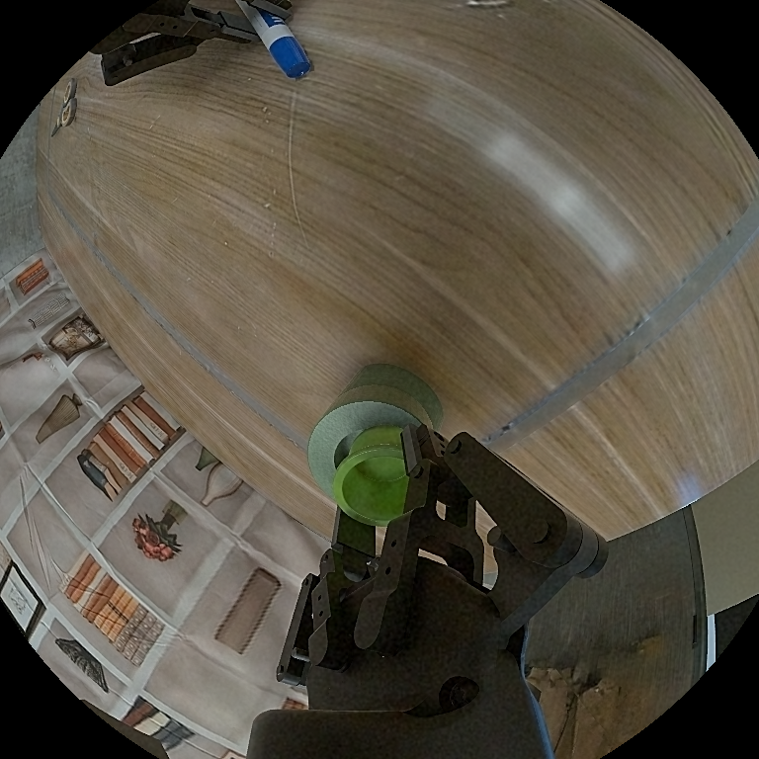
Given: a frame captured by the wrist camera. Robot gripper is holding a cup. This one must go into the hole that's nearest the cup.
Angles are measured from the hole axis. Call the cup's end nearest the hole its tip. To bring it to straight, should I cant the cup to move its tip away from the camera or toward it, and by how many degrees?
Tip away from the camera, 3°

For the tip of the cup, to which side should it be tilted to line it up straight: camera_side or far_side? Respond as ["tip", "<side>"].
["tip", "far_side"]

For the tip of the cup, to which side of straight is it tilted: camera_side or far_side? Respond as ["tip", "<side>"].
["tip", "camera_side"]

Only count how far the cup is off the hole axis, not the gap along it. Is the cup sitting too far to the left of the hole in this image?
No

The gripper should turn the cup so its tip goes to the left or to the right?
So the tip goes to the right.

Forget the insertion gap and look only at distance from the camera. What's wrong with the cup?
Too close to the camera.
